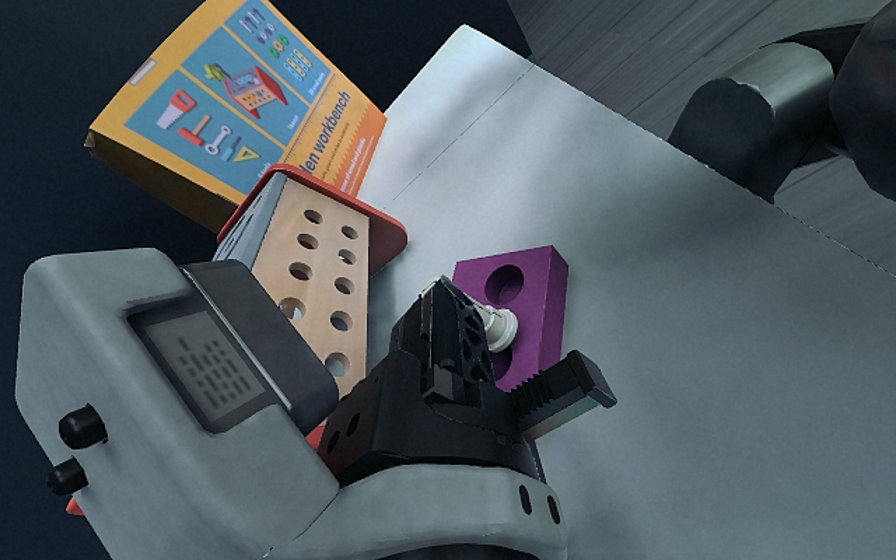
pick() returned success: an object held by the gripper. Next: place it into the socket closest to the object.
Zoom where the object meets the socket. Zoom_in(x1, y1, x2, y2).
zoom_in(400, 230, 590, 420)
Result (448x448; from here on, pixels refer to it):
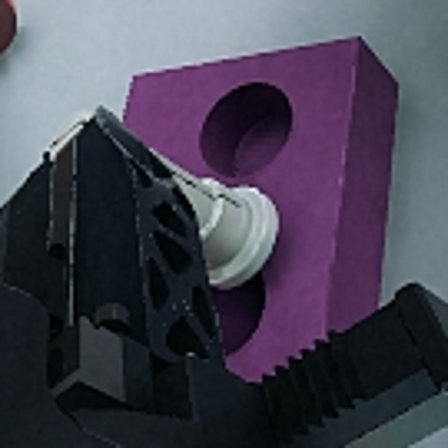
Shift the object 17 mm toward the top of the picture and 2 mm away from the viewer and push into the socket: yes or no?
No. That move goes the wrong way. Swing the object's rear end 15.5° toward the viewer, pivoting on its leading end. Shift the object 17 mm toward the bottom of the picture and 2 mm away from the viewer. Then slide it straight in.
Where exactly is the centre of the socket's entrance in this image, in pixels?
(213, 300)
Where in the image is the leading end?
(240, 241)
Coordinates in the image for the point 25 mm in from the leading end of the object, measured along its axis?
(171, 199)
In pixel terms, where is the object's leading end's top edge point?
(264, 196)
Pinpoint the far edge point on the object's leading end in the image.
(212, 229)
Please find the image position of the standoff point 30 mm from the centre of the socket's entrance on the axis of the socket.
(144, 267)
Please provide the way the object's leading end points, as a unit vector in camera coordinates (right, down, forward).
[0.76, 0.50, 0.41]
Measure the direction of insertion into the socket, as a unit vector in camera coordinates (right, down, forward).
[0.64, 0.43, 0.64]
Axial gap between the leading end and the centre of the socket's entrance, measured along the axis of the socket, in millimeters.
3 mm
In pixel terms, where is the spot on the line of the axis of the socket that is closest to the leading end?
(206, 297)
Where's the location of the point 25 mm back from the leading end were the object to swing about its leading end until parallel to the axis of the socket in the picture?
(186, 209)
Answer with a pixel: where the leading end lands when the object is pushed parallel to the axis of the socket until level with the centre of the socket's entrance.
(246, 245)
